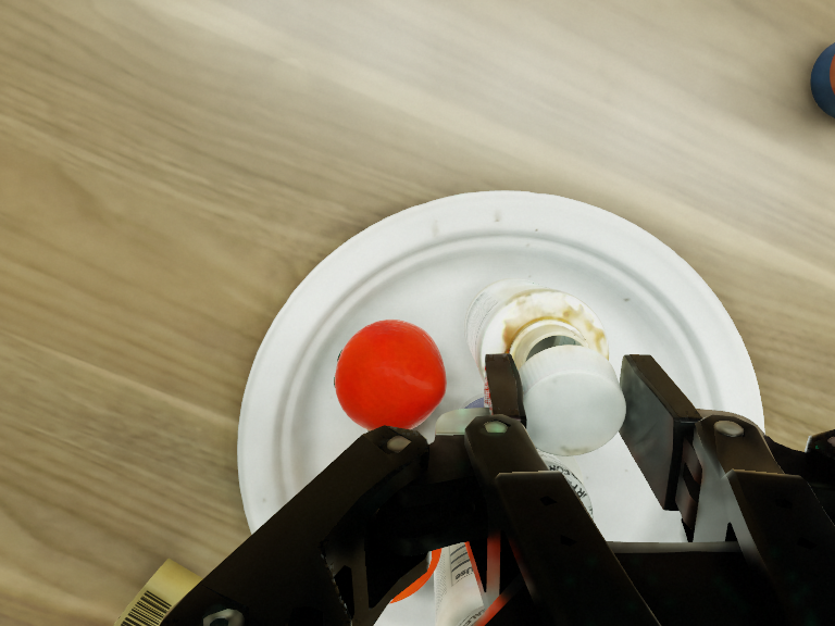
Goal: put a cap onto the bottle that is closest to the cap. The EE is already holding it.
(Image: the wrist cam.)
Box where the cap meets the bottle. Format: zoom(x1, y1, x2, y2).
zoom(470, 310, 630, 470)
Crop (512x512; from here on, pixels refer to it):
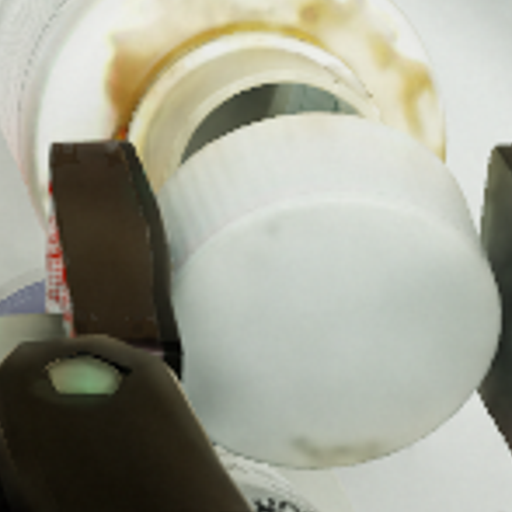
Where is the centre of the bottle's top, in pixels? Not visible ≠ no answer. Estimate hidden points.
(283, 186)
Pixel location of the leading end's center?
(301, 252)
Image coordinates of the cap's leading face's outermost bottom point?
(284, 385)
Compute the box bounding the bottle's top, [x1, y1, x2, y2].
[165, 71, 401, 301]
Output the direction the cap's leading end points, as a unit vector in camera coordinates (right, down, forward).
[0.01, -0.49, 0.87]
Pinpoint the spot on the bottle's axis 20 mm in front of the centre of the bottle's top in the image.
(333, 236)
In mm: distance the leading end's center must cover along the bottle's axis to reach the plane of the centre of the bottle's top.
20.8 mm
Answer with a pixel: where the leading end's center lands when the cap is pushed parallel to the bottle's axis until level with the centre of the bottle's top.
(252, 199)
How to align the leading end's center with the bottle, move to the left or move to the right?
Right
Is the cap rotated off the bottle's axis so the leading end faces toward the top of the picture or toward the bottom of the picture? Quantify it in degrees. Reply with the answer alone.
Up, 22 deg
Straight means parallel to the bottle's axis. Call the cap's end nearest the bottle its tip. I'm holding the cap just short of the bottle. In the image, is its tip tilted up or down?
Up
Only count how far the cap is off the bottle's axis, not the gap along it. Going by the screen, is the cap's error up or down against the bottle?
The error is down on the screen.
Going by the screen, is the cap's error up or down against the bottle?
The error is down on the screen.
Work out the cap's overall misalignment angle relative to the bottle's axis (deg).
22 deg
